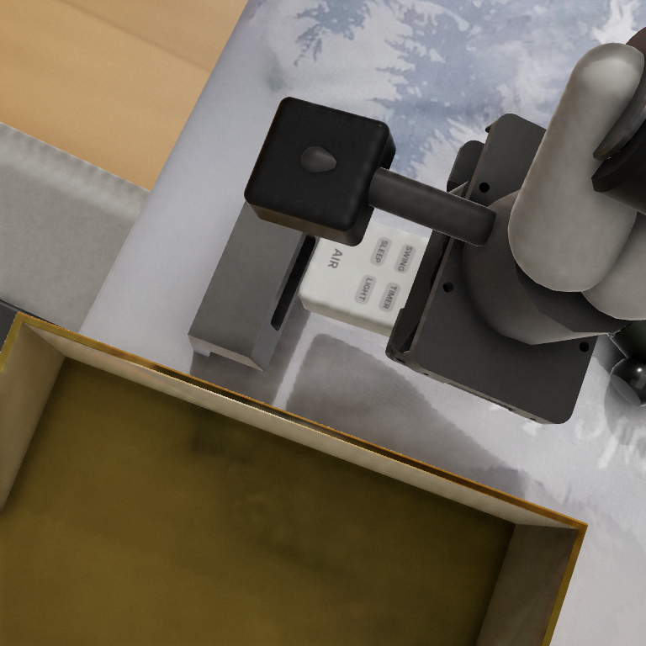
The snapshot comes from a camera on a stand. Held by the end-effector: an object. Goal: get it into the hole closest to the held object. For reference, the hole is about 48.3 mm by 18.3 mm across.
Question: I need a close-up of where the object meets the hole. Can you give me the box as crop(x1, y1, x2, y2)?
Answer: crop(210, 110, 490, 390)
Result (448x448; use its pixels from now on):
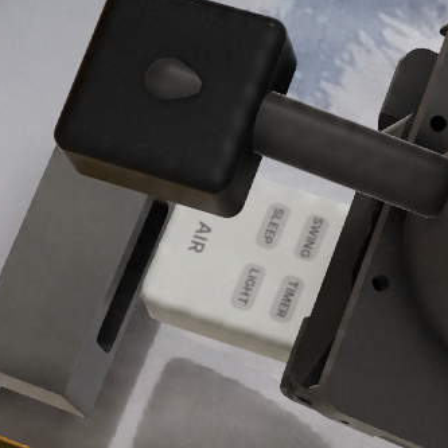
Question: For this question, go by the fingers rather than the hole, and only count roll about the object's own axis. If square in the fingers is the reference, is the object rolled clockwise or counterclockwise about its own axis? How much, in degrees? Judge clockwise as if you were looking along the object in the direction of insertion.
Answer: clockwise, 6°
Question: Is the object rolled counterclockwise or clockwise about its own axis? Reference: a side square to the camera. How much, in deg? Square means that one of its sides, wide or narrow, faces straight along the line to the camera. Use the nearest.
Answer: clockwise, 20°
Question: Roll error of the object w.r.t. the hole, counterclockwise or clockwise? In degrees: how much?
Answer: clockwise, 7°
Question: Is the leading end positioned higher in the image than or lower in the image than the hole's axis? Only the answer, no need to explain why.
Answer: higher
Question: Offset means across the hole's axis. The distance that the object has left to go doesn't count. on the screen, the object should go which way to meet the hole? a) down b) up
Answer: a
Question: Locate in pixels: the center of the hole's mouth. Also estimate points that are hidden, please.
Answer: (133, 272)
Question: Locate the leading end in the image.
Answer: (168, 237)
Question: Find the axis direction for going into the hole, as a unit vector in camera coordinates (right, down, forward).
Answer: [-0.91, -0.33, 0.25]
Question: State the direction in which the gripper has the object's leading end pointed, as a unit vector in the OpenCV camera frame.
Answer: [-0.92, -0.30, 0.25]
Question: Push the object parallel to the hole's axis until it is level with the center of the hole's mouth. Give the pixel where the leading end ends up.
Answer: (148, 230)
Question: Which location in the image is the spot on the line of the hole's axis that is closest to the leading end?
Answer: (153, 279)
